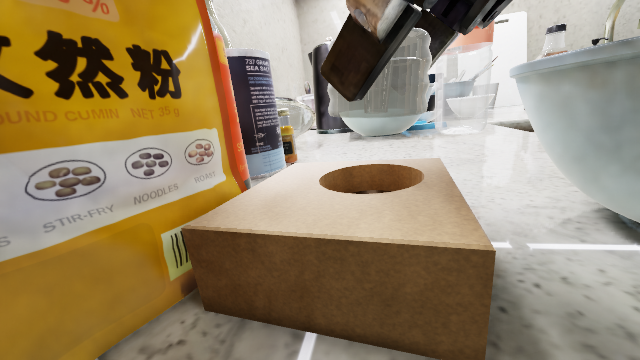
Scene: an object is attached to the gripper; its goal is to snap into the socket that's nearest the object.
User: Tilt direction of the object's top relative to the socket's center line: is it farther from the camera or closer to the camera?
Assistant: closer
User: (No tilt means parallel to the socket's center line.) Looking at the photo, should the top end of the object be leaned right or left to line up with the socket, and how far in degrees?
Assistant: Left, 3.8°
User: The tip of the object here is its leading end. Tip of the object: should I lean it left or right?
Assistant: Right.
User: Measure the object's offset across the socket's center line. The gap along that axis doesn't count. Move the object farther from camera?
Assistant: No
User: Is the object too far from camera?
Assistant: Yes
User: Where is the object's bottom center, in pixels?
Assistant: [375, 113]
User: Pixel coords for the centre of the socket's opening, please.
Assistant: [369, 176]
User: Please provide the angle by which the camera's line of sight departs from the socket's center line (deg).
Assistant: 74.1°
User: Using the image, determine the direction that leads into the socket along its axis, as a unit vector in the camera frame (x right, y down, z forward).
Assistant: [0.11, 0.96, 0.27]
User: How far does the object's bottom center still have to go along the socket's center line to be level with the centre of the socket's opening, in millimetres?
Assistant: 29 mm
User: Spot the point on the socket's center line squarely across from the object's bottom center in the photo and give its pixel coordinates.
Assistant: [366, 115]
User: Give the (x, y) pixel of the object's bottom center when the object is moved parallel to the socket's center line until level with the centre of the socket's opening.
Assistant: [377, 167]
